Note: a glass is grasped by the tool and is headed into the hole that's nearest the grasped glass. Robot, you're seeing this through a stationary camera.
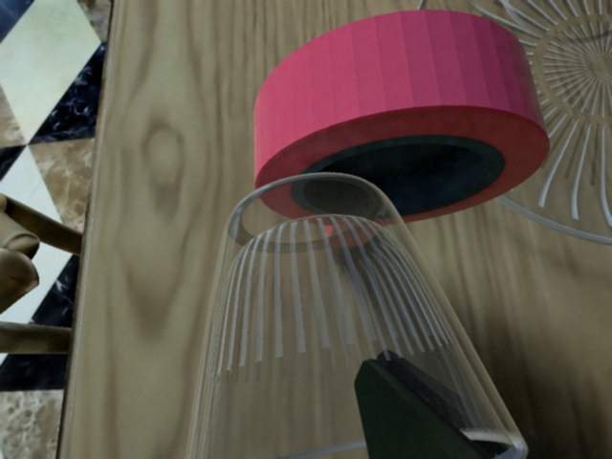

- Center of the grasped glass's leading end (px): (306, 215)
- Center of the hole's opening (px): (391, 188)
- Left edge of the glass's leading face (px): (232, 230)
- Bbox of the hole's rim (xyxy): [303, 143, 488, 216]
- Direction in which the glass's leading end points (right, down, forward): [-0.15, -0.89, 0.42]
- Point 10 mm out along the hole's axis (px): (394, 213)
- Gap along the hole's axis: 10 mm
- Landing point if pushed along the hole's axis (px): (305, 188)
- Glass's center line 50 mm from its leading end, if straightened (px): (315, 363)

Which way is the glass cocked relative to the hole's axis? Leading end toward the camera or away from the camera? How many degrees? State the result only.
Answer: Away, 8.0°

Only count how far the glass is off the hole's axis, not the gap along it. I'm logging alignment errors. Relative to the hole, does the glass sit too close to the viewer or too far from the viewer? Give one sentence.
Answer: It sits too close to the viewer.

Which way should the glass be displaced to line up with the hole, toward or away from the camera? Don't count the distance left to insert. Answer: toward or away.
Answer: away

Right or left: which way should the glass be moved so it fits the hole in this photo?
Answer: right

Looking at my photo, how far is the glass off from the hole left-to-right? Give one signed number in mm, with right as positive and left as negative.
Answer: -32 mm

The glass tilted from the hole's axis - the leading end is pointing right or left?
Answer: Left

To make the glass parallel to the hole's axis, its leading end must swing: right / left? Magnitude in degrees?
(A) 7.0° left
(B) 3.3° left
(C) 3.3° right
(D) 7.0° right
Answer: D
